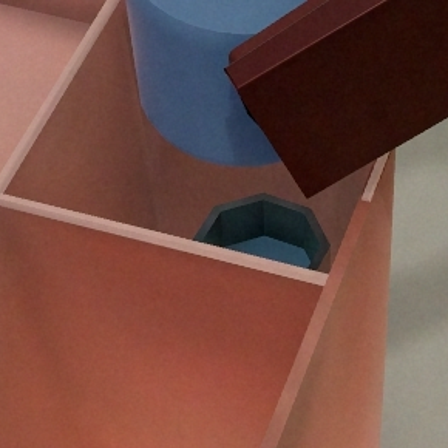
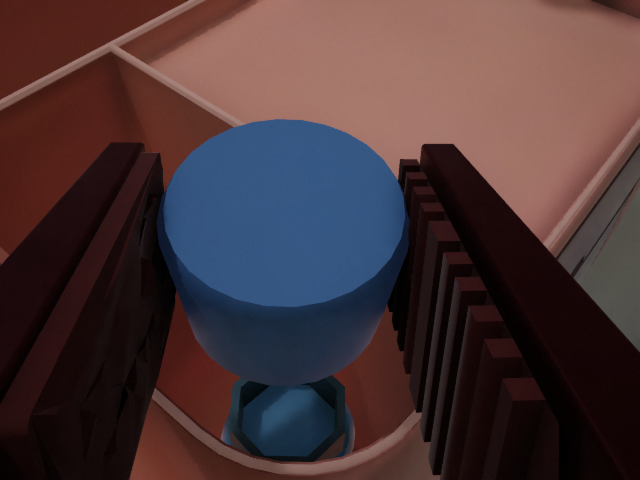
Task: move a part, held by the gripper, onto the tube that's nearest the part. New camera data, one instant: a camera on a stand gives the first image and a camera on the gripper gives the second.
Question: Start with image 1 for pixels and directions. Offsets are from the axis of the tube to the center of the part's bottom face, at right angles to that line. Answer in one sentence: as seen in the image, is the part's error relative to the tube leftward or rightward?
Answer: Its error is leftward.
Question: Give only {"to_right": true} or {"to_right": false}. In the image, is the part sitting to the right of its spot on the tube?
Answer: {"to_right": false}
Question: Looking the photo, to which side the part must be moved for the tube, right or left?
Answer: Right
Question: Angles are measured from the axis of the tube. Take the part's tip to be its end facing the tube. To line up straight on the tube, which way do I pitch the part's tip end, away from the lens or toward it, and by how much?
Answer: Away from the lens, 2.2°
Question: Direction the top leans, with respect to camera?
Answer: Away from the camera.
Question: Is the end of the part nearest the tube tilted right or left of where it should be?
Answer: left
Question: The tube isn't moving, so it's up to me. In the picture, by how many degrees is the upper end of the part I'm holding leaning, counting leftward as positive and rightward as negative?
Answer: -3.4°
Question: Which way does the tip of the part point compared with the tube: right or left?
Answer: Left
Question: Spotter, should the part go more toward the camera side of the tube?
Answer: No
